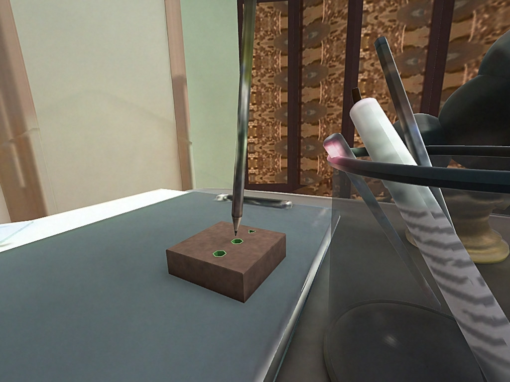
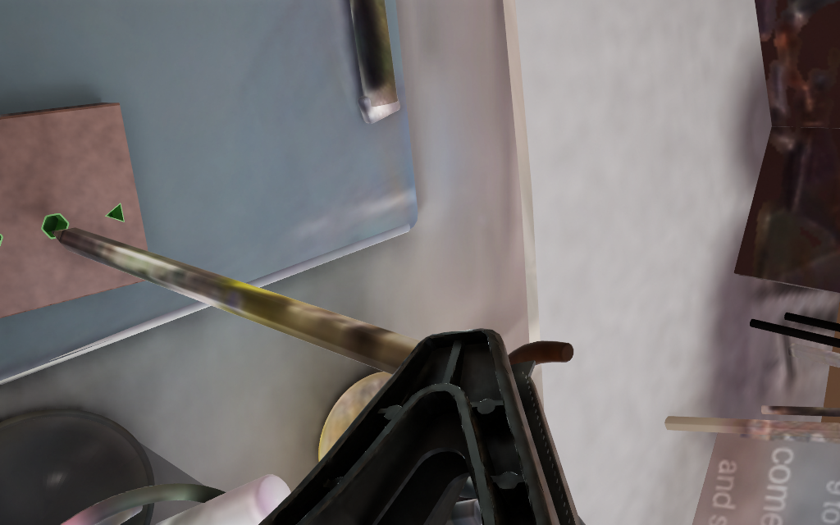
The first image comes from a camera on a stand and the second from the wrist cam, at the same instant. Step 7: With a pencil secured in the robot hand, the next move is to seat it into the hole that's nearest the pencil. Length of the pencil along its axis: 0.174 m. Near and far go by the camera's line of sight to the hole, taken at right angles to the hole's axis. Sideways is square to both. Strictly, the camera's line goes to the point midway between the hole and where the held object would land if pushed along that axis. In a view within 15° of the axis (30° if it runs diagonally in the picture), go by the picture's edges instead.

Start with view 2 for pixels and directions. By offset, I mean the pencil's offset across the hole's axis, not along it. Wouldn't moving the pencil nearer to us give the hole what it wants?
No
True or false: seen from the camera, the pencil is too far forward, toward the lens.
True
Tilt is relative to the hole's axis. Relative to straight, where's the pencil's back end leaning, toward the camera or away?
It's leaning away from the camera.
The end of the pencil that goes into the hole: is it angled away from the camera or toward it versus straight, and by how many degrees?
Toward the camera, 7°
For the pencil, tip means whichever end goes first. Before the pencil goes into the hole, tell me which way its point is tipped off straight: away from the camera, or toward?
Toward
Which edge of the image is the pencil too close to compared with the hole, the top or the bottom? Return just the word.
bottom
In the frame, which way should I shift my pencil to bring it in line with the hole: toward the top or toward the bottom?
top
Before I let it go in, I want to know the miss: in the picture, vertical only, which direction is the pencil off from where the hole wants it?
Down
